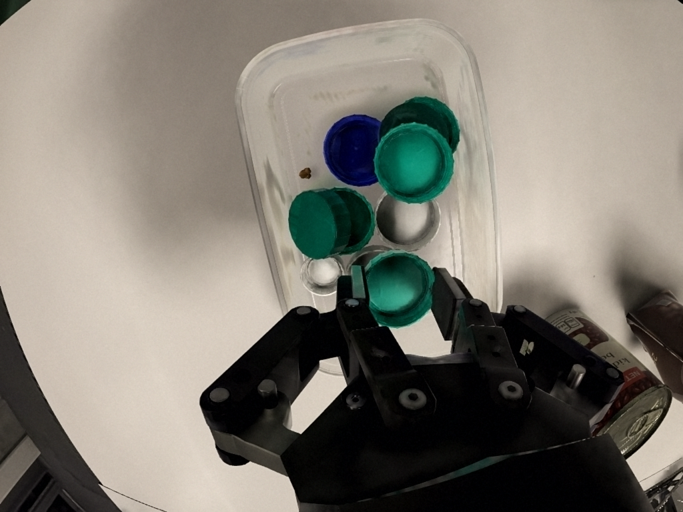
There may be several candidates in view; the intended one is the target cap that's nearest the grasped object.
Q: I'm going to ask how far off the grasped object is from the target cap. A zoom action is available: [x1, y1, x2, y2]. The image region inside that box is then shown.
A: [300, 160, 490, 350]
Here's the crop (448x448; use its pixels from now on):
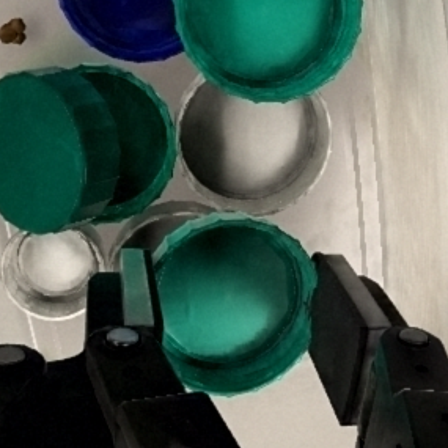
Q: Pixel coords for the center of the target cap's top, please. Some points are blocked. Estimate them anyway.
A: x=181, y=284
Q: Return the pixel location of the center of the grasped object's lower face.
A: x=224, y=294
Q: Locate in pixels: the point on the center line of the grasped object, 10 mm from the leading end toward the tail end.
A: x=231, y=308
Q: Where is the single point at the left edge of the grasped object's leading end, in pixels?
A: x=139, y=313
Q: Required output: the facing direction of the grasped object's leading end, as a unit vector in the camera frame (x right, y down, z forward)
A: [0.00, -0.23, 0.97]
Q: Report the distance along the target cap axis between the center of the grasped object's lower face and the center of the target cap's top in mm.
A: 20.6 mm
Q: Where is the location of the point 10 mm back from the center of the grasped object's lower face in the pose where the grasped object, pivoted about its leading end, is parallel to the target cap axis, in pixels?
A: x=228, y=312
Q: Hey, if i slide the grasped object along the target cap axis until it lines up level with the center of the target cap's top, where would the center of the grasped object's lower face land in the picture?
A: x=215, y=263
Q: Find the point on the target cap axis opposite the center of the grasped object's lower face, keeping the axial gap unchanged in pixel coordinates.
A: x=185, y=317
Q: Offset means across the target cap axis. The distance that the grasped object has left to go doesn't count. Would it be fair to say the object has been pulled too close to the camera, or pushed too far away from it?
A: pulled
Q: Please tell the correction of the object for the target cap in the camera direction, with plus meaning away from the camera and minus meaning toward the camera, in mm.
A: +3.7 mm
